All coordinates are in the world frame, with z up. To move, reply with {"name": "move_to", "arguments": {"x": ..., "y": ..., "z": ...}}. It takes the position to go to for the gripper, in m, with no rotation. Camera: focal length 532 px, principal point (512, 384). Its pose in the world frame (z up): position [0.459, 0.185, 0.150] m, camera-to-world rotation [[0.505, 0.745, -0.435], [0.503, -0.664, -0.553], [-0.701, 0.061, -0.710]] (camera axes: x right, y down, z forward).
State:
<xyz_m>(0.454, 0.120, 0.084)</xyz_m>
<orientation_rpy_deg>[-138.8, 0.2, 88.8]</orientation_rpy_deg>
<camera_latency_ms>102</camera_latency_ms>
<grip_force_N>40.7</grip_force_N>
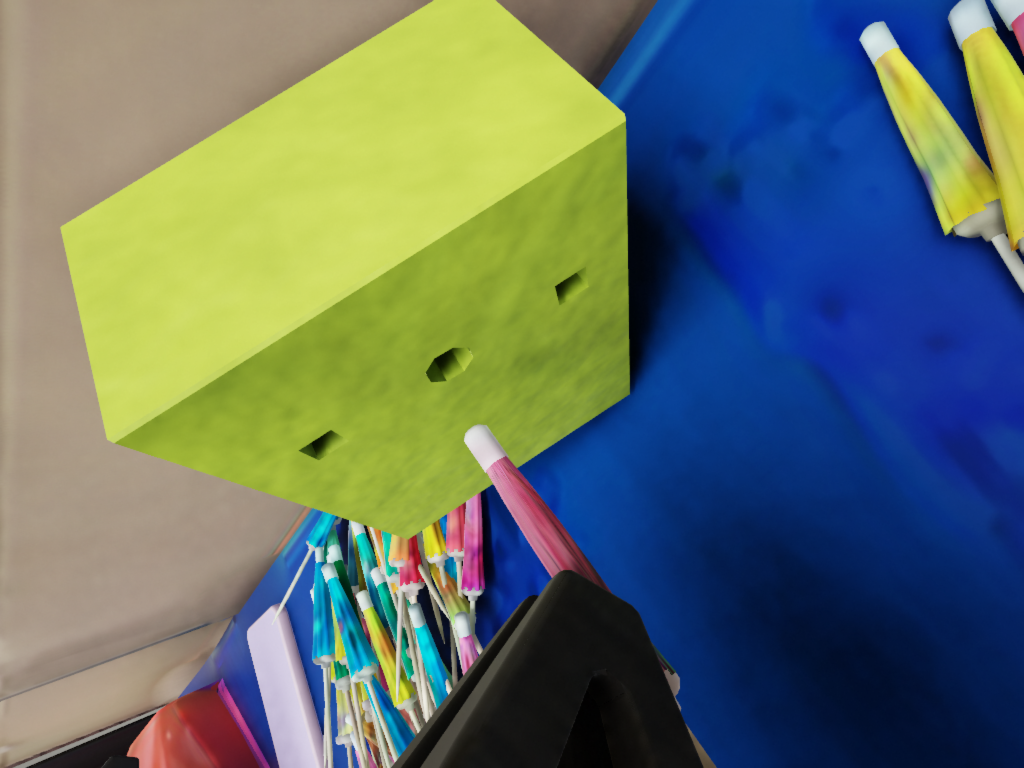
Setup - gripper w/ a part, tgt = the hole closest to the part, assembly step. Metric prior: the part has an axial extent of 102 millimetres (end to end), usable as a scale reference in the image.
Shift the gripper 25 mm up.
{"name": "move_to", "arguments": {"x": 0.454, "y": 0.120, "z": 0.109}}

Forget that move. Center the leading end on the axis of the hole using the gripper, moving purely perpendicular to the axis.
{"name": "move_to", "arguments": {"x": 0.454, "y": 0.127, "z": 0.087}}
